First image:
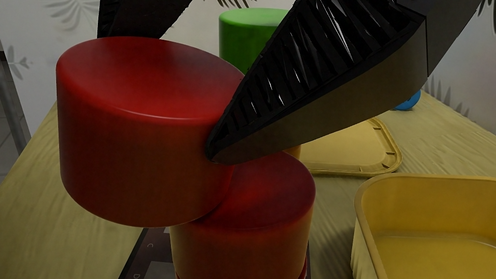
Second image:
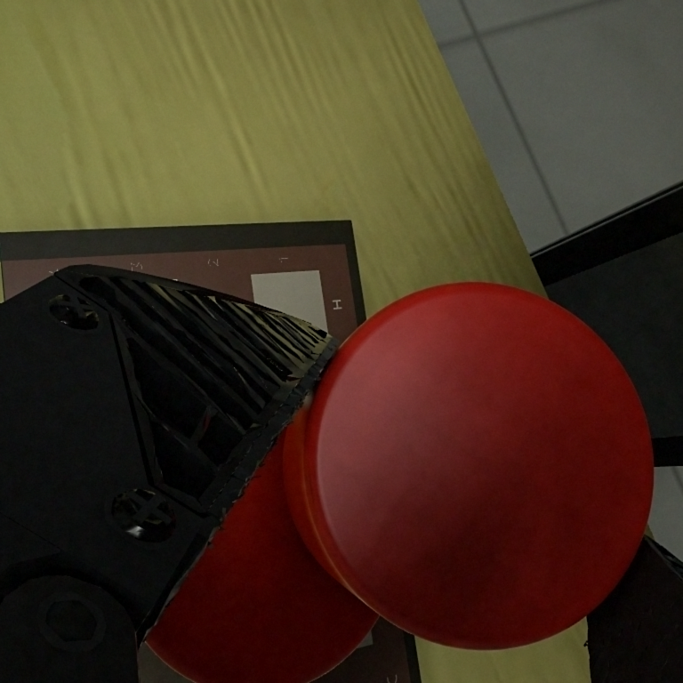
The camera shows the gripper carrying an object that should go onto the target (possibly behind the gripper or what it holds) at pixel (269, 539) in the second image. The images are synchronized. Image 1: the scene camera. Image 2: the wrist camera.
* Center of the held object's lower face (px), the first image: [150, 169]
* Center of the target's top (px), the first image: [241, 177]
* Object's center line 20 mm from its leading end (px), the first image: [156, 119]
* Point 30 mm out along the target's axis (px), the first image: [243, 101]
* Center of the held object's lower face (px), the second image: [421, 463]
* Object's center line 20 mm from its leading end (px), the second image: [453, 461]
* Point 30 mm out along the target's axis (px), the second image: [327, 550]
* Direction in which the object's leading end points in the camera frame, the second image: [-0.17, 0.17, 0.97]
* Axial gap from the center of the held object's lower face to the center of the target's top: 6.6 mm
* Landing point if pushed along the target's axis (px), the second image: [406, 464]
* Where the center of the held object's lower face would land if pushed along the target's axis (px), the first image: [152, 185]
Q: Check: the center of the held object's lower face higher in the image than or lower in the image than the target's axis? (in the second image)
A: Higher
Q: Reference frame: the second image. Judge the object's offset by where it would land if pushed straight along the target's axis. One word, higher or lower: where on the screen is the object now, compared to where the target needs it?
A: higher
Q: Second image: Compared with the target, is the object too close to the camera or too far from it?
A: Too far
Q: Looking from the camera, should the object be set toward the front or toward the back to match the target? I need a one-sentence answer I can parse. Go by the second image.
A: It should be set toward the front.
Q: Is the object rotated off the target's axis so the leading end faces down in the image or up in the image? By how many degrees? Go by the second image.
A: Up, 1°
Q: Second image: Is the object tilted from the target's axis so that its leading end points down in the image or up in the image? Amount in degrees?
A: Up, 1°
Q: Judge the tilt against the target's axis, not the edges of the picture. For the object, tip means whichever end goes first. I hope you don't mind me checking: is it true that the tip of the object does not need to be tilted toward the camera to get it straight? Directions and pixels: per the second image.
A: No
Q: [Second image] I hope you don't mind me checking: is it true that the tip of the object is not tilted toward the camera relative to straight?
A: Yes
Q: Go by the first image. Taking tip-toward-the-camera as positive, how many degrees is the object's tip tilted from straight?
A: -4 degrees
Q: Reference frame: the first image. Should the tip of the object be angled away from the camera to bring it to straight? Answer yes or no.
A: no
